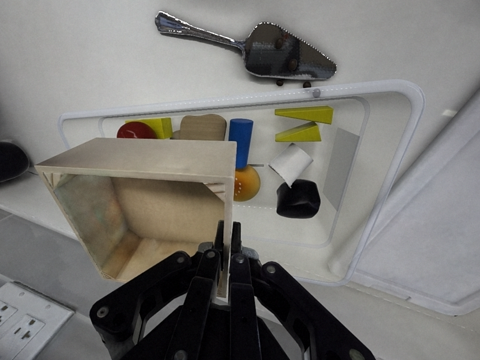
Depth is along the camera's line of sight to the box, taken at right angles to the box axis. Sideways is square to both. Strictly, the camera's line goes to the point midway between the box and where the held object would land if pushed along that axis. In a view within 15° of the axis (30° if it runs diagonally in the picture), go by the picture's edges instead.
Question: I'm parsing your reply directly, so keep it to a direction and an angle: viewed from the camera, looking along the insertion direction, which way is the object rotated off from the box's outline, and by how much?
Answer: clockwise 5°
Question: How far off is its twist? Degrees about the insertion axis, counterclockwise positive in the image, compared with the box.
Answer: -5
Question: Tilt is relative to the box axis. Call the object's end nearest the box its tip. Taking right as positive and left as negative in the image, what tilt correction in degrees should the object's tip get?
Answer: 9°
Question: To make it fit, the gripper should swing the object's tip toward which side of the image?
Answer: Right
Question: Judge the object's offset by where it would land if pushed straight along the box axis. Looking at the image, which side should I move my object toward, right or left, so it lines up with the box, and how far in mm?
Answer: Right, 23.4 mm
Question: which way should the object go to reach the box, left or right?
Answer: right
